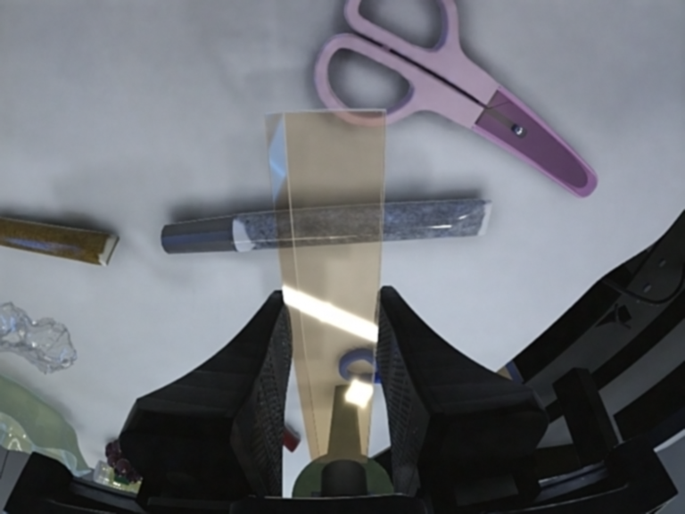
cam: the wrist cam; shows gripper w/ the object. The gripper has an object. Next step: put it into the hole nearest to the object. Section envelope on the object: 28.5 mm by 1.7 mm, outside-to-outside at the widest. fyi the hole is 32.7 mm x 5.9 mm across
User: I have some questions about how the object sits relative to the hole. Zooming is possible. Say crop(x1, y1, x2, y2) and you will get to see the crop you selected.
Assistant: crop(160, 274, 400, 514)
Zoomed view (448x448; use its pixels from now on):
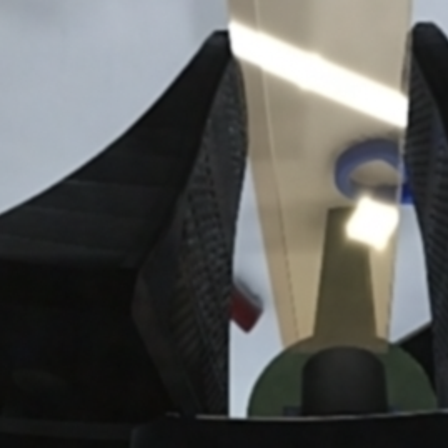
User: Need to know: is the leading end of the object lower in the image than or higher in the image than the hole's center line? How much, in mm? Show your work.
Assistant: Leading end at (335, 350), hole at (340, 416)
Gap along the axis ≈ 30.4 mm
Pushed straight in, it lands at (347, 374)
Its miss has a component of 42.1 px up in the image
Scale that way ≈ 2.96 px/mm
Offset = 42.1 / 2.96 = 14.2 mm
Answer: 14.2 mm higher
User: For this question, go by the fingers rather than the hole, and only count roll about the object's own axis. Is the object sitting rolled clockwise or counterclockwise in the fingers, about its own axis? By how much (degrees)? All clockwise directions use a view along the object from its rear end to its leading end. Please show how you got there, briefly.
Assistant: Across its leading end, its midline runs from (283, 349) to (387, 349)
Square in the fingers, that would run from (283, 351) to (387, 348)
So it's rolled about 2° clockwise
Answer: 2° clockwise
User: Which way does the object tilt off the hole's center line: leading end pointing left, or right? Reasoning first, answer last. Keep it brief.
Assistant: Leading end at (335, 350)
50 mm back along its center line: (330, 251)
If it were straight, that would be at (304, 289)
The difference has a component of 24.4 px right
At about 4.65 px/mm, that's 24.4 / 4.65 = 5.2 mm
Its rear end leans asin(5.2 / 50) = 6° that way, so its leading end points left
Answer: Left
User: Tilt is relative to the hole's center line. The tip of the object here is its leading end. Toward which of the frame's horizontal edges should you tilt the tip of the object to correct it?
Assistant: Toward the top edge
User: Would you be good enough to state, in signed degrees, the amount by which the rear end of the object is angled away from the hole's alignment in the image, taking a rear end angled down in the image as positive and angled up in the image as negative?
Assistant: -11°
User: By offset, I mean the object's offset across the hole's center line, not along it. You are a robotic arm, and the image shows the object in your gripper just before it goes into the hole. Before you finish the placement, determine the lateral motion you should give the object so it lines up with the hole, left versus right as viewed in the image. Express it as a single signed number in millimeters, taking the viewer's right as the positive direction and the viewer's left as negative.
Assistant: -2.4 mm
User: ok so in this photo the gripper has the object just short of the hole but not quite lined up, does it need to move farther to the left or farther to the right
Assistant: farther to the left
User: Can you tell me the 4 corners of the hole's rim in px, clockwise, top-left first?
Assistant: (288, 407), (393, 406), (393, 424), (287, 424)
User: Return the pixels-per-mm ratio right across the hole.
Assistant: 3.3
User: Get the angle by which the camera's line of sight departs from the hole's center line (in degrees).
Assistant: 12
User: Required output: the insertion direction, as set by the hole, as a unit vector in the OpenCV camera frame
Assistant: [0.12, 0.74, 0.66]
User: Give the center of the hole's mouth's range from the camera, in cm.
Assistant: 21.7 cm
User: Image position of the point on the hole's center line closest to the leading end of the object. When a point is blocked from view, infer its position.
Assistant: (326, 399)
